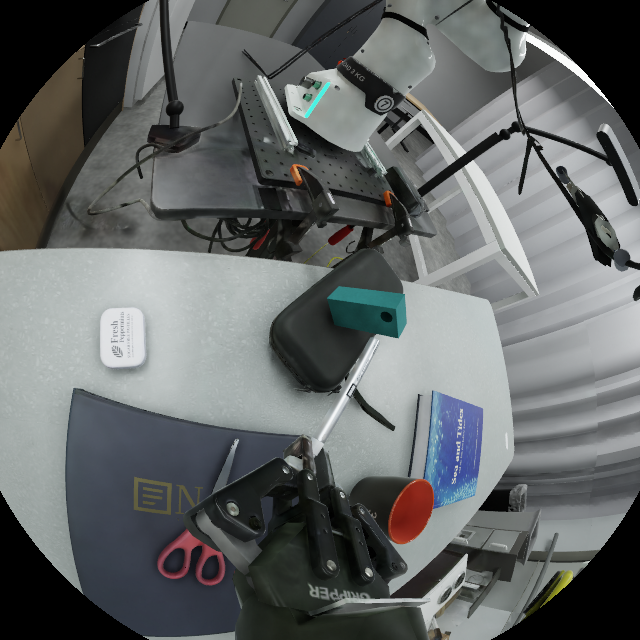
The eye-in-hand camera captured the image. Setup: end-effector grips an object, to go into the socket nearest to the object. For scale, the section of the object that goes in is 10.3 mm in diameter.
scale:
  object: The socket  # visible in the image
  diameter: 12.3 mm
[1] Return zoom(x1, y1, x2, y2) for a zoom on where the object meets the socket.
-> zoom(320, 280, 420, 380)
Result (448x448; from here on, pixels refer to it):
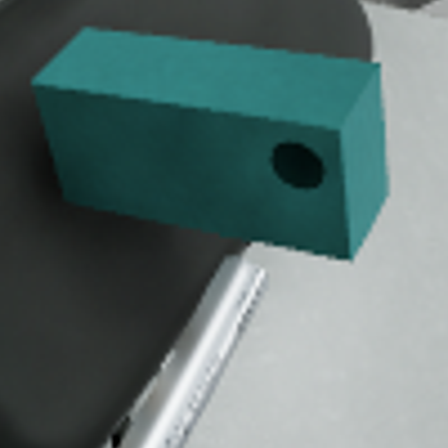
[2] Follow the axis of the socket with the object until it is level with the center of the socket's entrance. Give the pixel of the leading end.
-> (296, 194)
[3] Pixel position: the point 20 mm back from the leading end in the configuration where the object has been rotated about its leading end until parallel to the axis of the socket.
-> (200, 341)
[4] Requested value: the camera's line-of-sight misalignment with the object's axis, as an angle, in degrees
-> 58°
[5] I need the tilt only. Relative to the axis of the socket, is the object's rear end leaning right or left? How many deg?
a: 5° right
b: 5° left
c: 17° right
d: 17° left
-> a
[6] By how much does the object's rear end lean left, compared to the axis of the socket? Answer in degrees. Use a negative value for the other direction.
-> -5
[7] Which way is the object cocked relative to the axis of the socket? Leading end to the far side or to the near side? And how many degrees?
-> near side, 8°
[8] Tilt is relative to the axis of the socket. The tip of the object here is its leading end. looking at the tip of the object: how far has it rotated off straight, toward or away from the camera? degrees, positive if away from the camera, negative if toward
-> -8°
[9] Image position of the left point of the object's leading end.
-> (223, 259)
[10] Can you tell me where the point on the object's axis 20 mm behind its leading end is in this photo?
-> (203, 352)
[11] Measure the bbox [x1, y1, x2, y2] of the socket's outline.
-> [270, 141, 324, 190]
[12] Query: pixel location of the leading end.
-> (246, 272)
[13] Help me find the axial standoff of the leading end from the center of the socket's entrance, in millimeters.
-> 25 mm
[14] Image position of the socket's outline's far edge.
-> (286, 183)
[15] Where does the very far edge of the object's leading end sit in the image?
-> (238, 283)
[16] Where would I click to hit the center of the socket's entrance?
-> (297, 166)
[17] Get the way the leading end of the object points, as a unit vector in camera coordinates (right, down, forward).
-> [0.51, -0.71, 0.49]
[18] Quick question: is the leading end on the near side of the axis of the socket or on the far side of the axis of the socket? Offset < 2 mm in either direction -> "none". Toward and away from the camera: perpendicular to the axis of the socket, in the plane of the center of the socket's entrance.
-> far side
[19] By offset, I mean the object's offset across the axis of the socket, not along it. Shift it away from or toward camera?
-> Toward
